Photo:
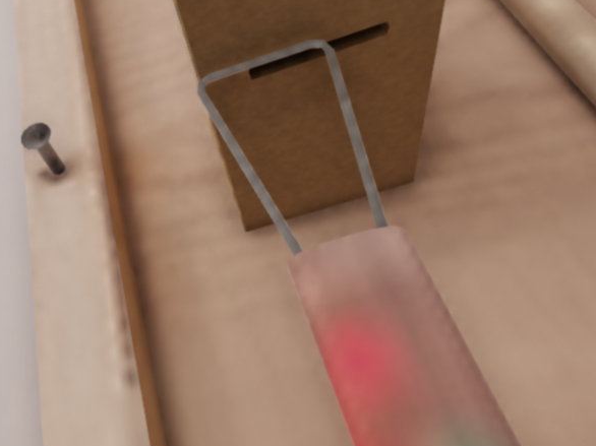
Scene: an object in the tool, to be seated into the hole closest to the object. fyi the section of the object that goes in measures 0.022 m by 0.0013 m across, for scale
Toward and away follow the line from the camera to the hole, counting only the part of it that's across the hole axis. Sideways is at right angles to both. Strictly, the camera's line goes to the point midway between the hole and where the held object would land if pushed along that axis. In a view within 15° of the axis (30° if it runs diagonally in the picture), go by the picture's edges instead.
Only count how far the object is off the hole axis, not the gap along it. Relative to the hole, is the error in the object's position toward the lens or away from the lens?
Toward the lens

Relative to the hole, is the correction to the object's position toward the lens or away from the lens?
Away from the lens

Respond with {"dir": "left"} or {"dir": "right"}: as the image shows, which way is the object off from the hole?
{"dir": "left"}

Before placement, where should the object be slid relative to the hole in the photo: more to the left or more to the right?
It should be slid more to the right.
